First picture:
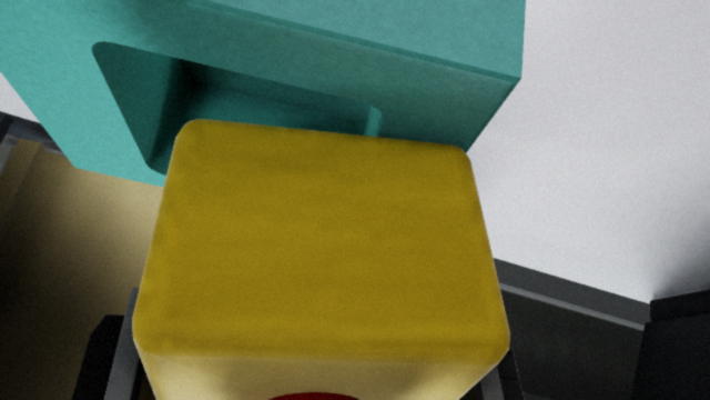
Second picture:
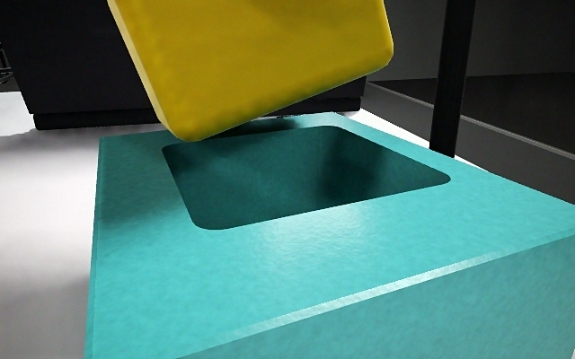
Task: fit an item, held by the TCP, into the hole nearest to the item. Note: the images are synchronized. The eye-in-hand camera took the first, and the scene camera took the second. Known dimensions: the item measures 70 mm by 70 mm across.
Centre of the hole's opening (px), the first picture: (245, 146)
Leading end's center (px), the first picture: (315, 209)
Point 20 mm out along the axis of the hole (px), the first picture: (227, 208)
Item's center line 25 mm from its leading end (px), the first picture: (314, 287)
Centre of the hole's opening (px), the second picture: (288, 160)
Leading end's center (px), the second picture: (264, 102)
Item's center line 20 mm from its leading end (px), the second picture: (245, 46)
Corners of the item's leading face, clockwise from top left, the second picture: (169, 130), (308, 77), (395, 65), (188, 147)
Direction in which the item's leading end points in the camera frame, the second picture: [0.32, 0.90, 0.30]
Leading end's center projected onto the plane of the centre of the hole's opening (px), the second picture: (266, 141)
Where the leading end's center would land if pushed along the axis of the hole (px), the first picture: (324, 166)
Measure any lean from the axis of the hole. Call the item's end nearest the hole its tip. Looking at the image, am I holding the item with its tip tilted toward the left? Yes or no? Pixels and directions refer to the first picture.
Yes
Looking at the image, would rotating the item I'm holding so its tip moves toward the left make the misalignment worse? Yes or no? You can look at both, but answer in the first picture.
Yes
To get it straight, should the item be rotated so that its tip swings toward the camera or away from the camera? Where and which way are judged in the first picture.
Toward the camera
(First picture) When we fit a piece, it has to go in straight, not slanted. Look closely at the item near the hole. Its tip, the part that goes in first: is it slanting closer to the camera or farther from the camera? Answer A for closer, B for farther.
B
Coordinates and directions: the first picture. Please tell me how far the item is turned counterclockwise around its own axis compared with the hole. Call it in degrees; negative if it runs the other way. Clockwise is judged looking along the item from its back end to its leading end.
-1
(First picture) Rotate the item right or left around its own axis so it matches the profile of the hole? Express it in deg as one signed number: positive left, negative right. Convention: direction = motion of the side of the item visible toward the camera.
1
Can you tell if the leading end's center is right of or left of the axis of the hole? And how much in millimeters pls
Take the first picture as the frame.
23.7 mm right
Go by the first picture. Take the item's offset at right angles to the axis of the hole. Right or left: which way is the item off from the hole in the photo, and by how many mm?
Right, 23.7 mm
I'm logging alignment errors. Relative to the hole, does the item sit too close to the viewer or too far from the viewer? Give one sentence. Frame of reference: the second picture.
It sits too far from the viewer.
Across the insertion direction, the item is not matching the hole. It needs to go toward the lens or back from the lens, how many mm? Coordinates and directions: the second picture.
Toward the lens, 22.5 mm.
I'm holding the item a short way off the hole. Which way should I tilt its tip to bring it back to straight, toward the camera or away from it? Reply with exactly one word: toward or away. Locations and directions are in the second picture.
away
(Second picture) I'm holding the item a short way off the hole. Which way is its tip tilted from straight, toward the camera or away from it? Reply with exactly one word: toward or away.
toward
